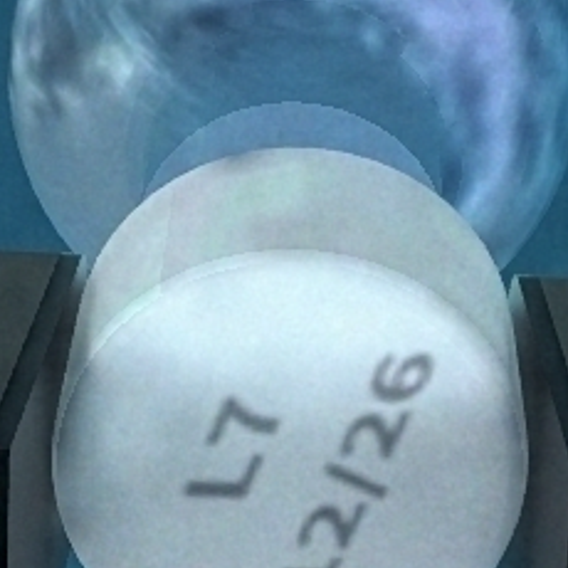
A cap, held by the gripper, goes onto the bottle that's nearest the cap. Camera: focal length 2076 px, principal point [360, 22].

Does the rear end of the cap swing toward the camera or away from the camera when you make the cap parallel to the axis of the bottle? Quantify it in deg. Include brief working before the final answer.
If it were straight, the cap would be seen about 29° from end-on
It's seen about 28° from end-on
Its rear end leans 29 - 28 = 1° toward the camera, so its leading end points away from the camera
Answer: Away, 1°

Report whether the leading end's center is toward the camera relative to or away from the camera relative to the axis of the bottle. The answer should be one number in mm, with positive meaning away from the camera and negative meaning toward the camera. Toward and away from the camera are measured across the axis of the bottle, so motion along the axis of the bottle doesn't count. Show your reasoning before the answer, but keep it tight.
Leading end at [295, 348], bottle at [291, 247]
Gap along the axis ≈ 20.5 mm
Pushed straight on, it lands at [296, 227]
Its miss has a component of 20.9 px toward the camera
Scale that way ≈ 10.9 px/mm
Offset = 20.9 / 10.9 = 1.9 mm
Answer: -1.9
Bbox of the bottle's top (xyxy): [137, 105, 446, 383]
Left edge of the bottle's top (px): [133, 246]
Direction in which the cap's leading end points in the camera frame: [-0.02, -0.32, 0.95]
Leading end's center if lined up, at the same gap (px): [290, 371]
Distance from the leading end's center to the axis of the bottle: 1.9 mm
